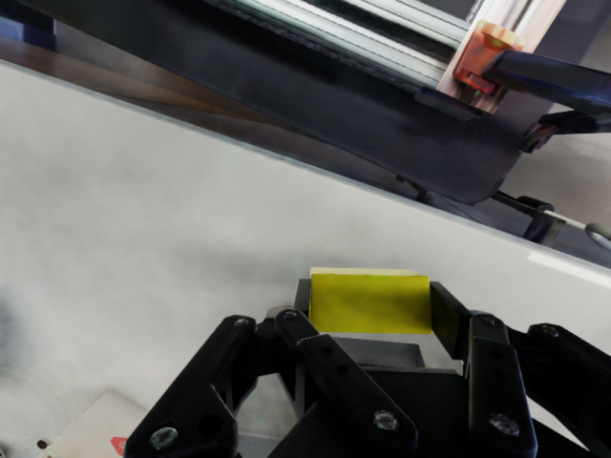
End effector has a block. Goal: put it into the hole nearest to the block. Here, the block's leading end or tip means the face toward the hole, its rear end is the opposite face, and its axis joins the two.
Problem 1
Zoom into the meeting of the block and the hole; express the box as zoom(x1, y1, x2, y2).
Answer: zoom(230, 190, 490, 450)
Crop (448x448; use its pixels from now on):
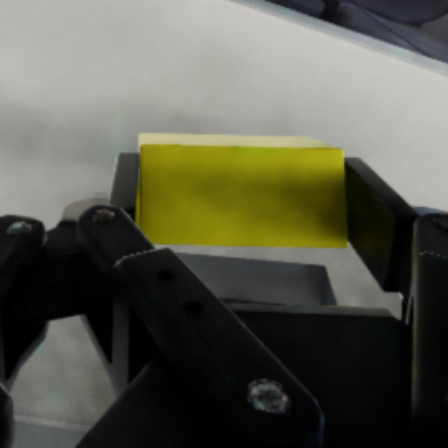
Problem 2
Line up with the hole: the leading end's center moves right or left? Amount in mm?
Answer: Right, 0.6 mm
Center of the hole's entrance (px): (233, 286)
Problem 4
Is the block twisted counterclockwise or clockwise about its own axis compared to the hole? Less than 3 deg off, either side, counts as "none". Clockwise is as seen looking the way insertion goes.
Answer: Counterclockwise
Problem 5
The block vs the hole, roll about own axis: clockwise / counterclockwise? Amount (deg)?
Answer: Counterclockwise, 9 deg
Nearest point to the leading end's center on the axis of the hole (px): (235, 236)
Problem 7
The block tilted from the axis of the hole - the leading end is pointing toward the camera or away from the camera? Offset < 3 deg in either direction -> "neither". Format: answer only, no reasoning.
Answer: Toward
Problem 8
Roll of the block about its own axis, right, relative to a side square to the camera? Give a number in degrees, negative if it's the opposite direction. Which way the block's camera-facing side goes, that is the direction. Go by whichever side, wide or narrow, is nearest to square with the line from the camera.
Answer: 11
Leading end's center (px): (233, 232)
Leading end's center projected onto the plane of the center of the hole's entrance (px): (232, 282)
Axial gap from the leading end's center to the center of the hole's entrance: 19.0 mm
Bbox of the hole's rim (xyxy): [130, 249, 346, 334]
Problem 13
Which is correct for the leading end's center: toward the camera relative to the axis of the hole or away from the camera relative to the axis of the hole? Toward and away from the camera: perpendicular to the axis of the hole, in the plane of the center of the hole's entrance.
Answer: Away
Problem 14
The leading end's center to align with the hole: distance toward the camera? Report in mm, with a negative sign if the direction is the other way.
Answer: 2.1
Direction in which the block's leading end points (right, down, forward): [-0.02, 1.00, -0.02]
